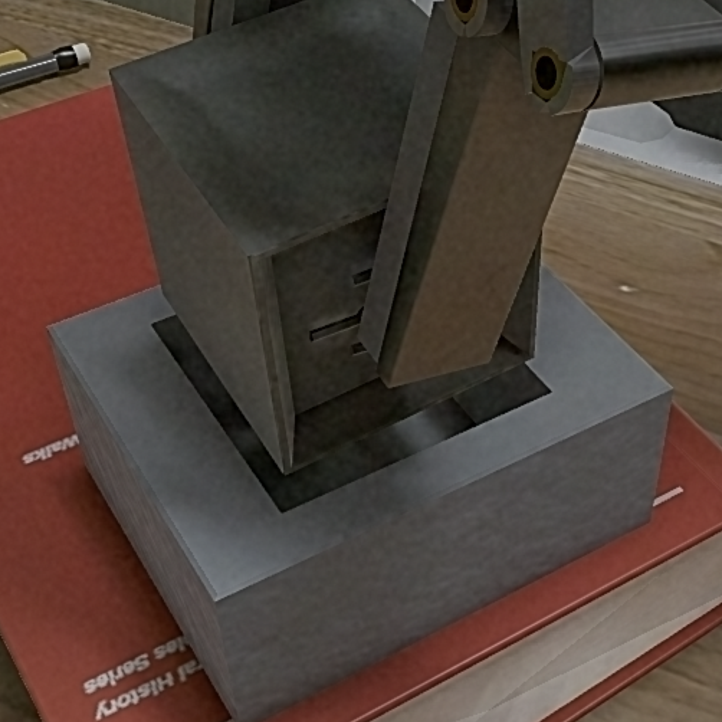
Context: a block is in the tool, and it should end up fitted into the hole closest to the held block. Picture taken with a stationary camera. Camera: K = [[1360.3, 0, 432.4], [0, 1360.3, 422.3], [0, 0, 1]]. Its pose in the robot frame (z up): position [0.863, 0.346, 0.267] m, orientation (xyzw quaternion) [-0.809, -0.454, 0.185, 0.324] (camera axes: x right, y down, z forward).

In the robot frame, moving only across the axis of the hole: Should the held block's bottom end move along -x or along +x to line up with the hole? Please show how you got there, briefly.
Move right ≈ -0.1 mm, along [0.44, 0.90, 0.00]
Move farther from the camera ≈ -1.3 mm, along [-0.90, 0.44, 0.00]
x: -0.1 × 0.44 + -1.3 × -0.9 = 1.1 mm
=> +x
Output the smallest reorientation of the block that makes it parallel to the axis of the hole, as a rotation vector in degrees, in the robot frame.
[-3, -4, 0]
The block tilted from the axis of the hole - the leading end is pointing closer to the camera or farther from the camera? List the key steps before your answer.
If it were straight, the block would be seen about 48° from end-on
It's seen about 44° from end-on
Its top leans 48 - 44 = 4° closer to the camera, so its leading end points farther from the camera
=> Farther
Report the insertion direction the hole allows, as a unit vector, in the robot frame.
[0.00, 0.00, -1.00]
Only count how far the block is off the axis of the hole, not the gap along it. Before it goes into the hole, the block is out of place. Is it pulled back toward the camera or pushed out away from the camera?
Pushed out
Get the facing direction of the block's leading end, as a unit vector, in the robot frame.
[-0.06, 0.05, -1.00]
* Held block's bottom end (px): [344, 324]
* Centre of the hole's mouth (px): [346, 357]
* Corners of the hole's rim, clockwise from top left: [150, 324], [398, 230], [552, 392], [281, 513]
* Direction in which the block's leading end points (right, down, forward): [0.02, 0.63, 0.78]
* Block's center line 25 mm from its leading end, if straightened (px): [337, 222]
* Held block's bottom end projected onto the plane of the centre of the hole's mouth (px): [346, 352]
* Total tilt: 5 degrees
